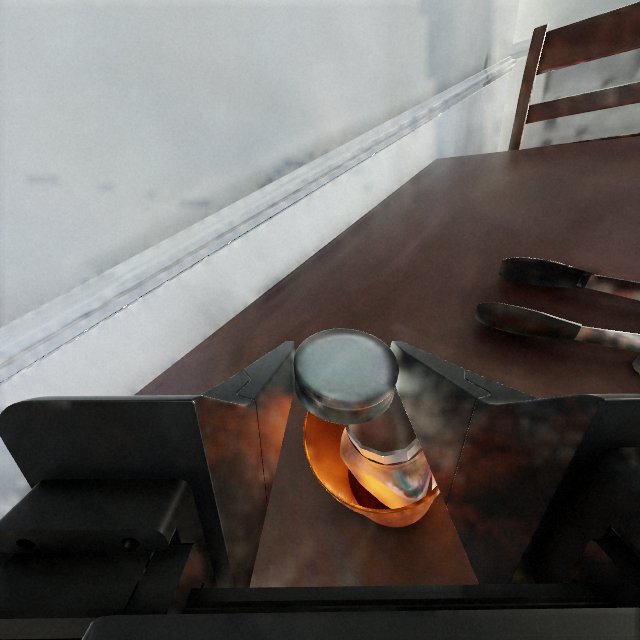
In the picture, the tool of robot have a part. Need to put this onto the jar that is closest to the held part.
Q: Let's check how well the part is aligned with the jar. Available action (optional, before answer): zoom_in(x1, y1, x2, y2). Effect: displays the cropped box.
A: zoom_in(280, 260, 540, 520)
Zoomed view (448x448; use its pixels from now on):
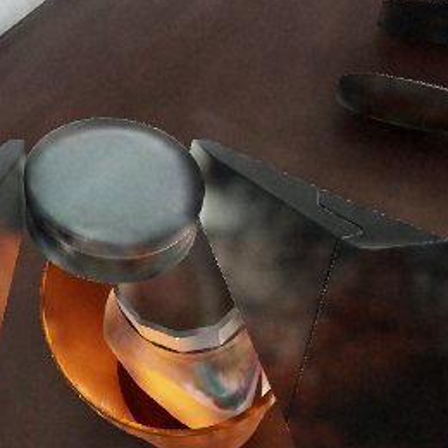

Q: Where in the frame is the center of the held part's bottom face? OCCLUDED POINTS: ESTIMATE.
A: (109, 207)

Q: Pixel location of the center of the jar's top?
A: (177, 263)

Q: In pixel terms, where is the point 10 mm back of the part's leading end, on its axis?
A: (112, 178)

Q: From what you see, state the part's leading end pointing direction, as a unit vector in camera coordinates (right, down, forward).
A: [-0.01, 0.83, 0.56]

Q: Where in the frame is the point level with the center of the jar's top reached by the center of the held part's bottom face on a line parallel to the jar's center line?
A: (123, 244)

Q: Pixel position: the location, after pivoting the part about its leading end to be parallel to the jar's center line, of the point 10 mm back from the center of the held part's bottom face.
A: (100, 183)

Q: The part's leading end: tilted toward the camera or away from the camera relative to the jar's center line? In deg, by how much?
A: toward, 6°

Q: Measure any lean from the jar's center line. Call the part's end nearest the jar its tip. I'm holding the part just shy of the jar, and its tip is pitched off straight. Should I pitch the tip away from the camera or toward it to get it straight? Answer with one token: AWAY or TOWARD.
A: AWAY

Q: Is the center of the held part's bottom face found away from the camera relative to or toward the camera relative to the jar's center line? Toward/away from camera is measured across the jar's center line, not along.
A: away

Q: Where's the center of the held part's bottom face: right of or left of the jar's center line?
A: left

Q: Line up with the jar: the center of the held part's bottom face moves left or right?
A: right
